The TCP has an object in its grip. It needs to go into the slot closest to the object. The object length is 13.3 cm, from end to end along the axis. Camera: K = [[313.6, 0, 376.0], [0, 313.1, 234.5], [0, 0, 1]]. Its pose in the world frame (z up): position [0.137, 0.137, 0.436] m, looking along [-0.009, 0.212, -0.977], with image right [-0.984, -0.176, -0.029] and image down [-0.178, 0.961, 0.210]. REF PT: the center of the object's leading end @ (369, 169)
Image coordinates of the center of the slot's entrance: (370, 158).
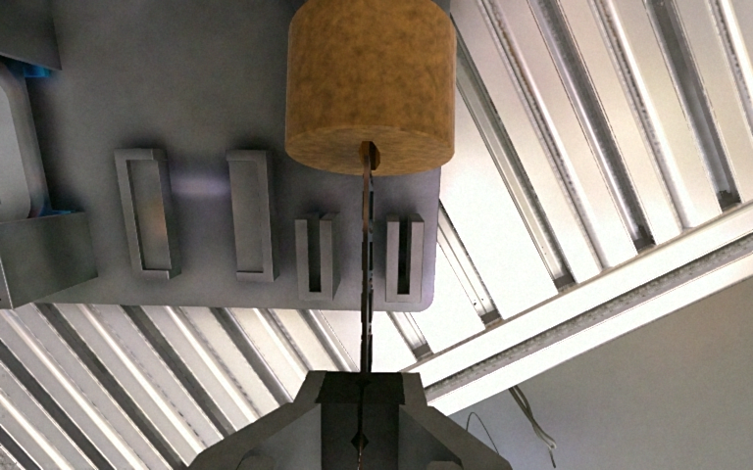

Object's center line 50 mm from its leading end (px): (367, 330)
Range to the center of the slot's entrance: 10.5 cm
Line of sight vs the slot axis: 74.5°
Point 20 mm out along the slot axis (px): (368, 219)
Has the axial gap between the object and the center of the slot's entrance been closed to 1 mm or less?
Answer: No
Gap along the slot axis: 4.5 mm
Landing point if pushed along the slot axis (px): (369, 155)
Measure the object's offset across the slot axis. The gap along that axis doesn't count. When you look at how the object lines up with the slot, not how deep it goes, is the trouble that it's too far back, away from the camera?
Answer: No
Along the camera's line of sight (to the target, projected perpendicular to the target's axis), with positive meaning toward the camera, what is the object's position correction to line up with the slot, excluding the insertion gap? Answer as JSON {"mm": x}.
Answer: {"mm": -2.7}
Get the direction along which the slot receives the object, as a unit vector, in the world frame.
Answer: [0.15, -0.96, -0.24]
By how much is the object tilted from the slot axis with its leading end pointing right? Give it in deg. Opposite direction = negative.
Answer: -0.7
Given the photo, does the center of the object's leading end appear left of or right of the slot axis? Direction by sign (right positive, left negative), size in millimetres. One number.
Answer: -0.2
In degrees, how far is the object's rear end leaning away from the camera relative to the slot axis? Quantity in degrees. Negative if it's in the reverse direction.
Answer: -1.4
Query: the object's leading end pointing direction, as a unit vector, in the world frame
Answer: [0.17, -0.95, -0.26]
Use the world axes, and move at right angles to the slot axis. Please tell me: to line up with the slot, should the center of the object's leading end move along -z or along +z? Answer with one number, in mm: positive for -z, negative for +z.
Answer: 2.6
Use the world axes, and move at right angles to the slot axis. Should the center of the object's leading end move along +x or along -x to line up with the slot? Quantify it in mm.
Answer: -x, 0.1 mm
